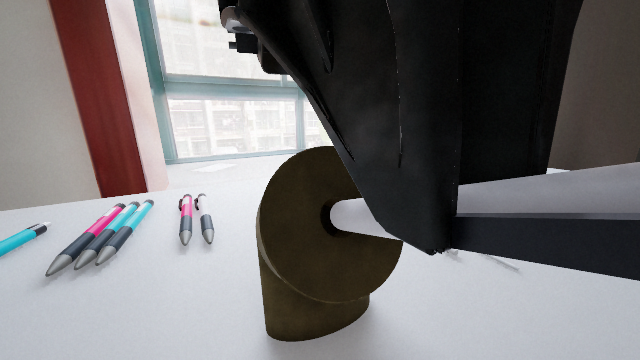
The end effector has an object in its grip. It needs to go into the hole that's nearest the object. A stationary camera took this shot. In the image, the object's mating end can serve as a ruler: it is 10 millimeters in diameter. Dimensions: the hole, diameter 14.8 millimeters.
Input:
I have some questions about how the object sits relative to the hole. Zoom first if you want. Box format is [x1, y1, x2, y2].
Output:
[300, 170, 400, 270]
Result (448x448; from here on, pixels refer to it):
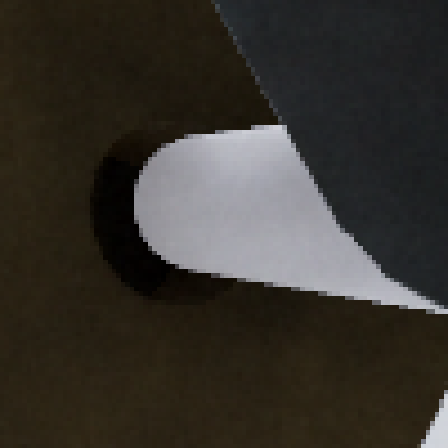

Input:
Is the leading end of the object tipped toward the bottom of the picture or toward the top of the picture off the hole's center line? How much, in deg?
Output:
Up, 8°

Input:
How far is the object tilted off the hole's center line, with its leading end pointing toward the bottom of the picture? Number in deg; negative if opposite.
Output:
-8

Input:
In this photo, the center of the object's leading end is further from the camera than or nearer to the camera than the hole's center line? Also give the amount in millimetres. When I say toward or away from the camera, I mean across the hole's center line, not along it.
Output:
Nearer, 0.1 mm

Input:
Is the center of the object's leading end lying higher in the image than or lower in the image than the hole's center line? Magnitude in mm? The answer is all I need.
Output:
Higher, 0.2 mm

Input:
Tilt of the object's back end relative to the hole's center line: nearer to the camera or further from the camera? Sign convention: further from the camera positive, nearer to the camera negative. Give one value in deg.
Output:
-2
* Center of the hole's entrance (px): (178, 209)
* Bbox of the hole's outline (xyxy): [90, 119, 262, 305]
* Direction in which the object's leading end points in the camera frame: [-0.32, 0.14, 0.94]
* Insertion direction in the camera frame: [-0.31, 0.27, 0.91]
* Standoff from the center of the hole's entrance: 3.1 mm
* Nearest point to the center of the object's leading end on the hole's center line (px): (194, 204)
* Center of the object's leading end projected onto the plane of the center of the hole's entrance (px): (177, 208)
